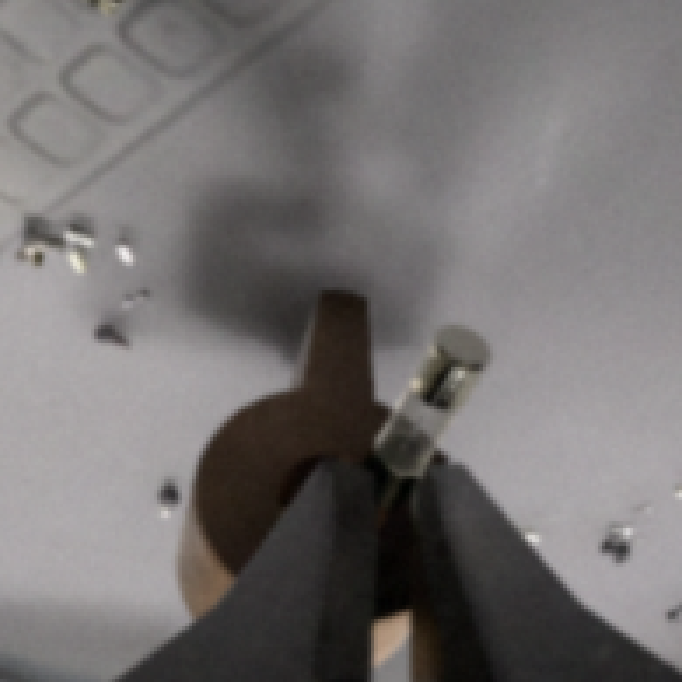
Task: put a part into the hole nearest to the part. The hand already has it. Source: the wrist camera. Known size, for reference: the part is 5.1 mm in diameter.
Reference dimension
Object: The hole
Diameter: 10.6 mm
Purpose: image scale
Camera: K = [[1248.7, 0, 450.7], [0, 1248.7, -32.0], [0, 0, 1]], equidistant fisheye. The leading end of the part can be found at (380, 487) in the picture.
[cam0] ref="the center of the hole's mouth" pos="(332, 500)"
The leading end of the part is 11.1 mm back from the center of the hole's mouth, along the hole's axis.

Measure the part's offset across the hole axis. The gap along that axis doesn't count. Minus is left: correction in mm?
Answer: -3.5 mm
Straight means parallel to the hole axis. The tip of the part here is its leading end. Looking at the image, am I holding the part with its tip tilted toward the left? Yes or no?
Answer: Yes
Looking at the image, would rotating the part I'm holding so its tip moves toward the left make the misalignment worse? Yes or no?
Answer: Yes
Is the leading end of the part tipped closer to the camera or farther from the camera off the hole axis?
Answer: closer
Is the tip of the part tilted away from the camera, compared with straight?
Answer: No
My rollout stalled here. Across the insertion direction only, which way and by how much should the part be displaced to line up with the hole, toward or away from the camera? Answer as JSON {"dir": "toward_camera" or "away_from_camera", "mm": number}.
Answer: {"dir": "away_from_camera", "mm": 3.0}
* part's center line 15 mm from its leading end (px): (443, 381)
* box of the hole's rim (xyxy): [279, 454, 385, 548]
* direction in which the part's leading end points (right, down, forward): [-0.37, 0.83, 0.41]
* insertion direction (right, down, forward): [-0.27, 0.77, 0.58]
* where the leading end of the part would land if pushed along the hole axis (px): (353, 539)
